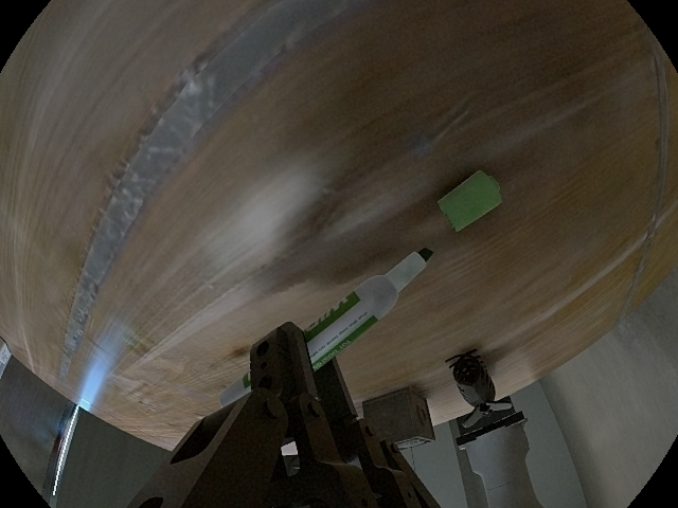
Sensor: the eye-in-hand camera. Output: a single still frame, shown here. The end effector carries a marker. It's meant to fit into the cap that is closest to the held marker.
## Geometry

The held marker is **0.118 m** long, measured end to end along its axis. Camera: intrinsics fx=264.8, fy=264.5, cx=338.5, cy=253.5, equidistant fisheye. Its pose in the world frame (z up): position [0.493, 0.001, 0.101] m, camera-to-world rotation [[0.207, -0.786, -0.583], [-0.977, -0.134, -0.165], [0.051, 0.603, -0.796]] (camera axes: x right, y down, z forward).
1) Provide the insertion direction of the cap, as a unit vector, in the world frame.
[0.79, -0.61, 0.00]

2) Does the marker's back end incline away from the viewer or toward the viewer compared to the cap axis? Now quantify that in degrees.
Toward, 20°

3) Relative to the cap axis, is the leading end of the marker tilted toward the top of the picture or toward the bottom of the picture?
Up
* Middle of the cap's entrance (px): (447, 217)
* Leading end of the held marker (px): (432, 249)
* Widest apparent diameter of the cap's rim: 31 px
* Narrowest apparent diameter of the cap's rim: 1 px
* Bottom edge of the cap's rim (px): (455, 229)
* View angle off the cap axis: 87°
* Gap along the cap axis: 13.2 mm
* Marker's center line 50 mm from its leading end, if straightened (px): (342, 307)
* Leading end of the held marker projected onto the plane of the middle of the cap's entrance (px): (457, 232)
